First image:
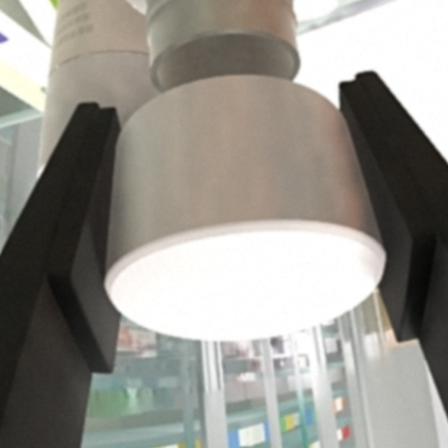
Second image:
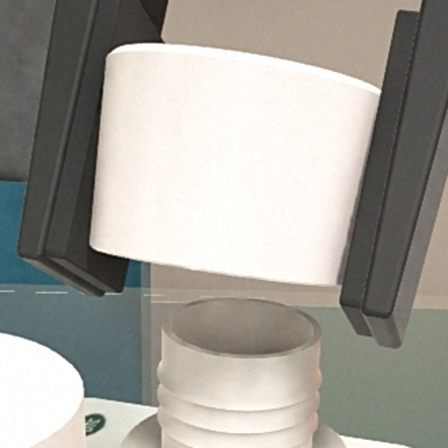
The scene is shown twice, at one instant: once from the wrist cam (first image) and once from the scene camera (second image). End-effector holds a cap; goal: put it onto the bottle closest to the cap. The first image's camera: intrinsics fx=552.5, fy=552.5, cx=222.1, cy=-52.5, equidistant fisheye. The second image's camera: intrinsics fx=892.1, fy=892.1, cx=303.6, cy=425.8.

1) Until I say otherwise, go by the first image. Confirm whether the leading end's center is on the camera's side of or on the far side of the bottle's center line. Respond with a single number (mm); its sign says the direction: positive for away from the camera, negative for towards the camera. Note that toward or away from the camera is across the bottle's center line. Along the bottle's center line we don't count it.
8
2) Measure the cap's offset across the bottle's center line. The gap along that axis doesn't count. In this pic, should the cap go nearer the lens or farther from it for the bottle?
Nearer
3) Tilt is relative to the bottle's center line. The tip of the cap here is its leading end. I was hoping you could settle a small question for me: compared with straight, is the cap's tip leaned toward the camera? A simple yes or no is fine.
No
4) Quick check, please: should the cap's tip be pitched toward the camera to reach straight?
Yes
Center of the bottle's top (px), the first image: (225, 73)
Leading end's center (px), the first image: (233, 157)
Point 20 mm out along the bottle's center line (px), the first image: (236, 181)
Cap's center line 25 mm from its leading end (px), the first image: (247, 287)
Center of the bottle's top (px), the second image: (242, 325)
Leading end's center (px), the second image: (228, 265)
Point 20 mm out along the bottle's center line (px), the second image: (248, 203)
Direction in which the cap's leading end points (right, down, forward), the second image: [-0.15, 0.96, 0.22]
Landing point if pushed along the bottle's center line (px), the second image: (225, 343)
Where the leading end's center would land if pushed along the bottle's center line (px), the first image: (227, 95)
